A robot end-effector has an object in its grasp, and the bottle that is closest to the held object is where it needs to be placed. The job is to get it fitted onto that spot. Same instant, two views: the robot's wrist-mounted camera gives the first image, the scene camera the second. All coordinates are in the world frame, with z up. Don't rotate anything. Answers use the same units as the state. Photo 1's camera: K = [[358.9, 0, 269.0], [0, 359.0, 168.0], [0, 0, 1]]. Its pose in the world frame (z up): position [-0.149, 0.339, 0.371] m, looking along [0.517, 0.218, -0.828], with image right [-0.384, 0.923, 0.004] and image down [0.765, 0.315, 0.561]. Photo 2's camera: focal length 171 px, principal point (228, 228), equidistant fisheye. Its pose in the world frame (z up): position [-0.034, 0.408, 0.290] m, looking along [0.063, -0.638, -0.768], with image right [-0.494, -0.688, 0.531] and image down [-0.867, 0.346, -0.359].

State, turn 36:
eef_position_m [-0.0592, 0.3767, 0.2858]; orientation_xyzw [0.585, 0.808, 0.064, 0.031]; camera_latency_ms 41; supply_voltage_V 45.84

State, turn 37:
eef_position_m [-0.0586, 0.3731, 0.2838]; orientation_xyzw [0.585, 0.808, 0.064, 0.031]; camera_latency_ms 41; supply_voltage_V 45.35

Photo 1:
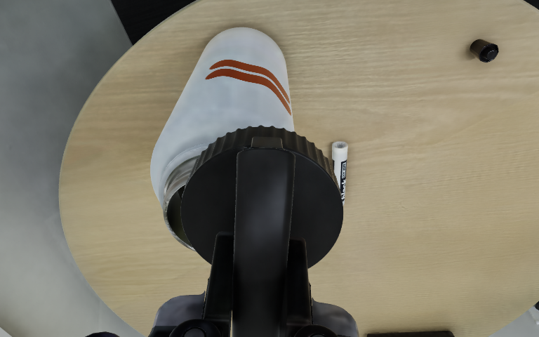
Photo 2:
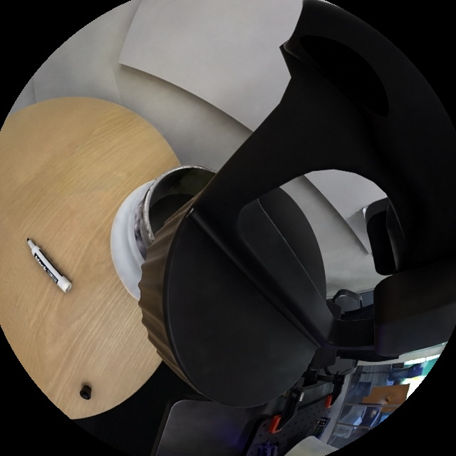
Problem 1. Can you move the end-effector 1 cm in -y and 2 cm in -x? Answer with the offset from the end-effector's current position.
[-0.0200, -0.0100, 0.0000]
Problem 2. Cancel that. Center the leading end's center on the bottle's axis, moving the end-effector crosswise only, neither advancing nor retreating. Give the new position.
[-0.0272, 0.3603, 0.2838]
